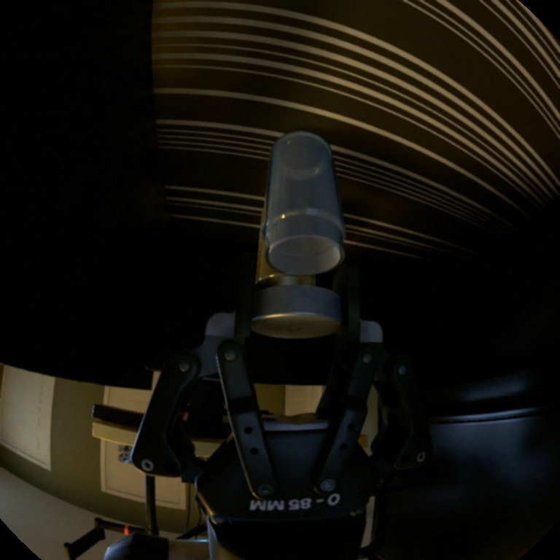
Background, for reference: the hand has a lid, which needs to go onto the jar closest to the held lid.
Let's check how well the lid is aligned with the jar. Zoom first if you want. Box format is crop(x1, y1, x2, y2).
crop(200, 180, 370, 350)
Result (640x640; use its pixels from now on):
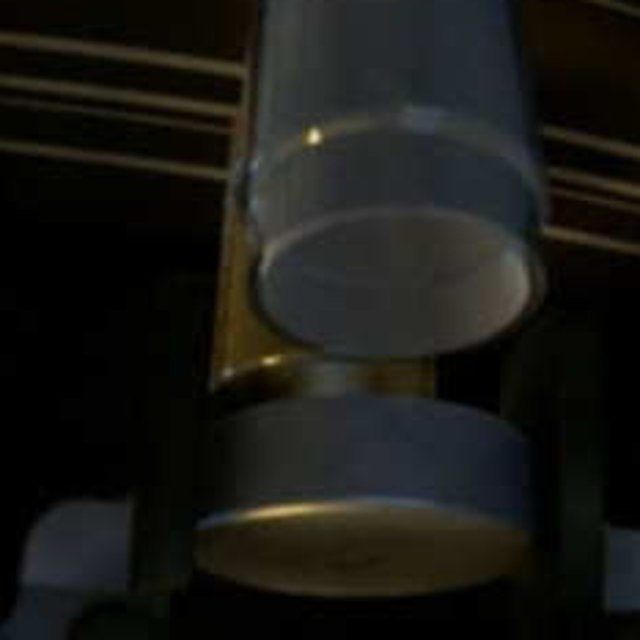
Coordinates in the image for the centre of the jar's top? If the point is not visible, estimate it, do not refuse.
[393, 223]
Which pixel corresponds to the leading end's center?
[359, 462]
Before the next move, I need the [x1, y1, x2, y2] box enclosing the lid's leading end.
[187, 392, 532, 512]
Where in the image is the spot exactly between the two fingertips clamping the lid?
[370, 308]
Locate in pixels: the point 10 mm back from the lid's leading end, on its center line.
[359, 537]
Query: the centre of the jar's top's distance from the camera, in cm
13.0 cm
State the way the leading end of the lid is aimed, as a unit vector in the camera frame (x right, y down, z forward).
[0.03, -0.91, 0.42]
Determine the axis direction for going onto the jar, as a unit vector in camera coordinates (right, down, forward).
[0.03, -0.90, 0.44]
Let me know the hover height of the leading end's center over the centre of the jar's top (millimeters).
30.9 mm
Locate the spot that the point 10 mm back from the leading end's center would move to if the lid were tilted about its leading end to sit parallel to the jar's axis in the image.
[359, 537]
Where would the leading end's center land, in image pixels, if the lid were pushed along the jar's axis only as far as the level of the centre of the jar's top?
[360, 261]
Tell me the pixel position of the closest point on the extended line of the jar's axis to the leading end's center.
[396, 435]
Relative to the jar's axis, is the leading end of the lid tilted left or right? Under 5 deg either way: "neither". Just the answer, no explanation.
neither
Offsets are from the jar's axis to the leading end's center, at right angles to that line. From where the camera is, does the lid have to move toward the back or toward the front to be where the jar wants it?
front
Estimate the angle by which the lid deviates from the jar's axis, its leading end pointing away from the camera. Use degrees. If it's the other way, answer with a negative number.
-1
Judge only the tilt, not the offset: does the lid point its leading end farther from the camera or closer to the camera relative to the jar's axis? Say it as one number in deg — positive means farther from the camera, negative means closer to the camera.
-1
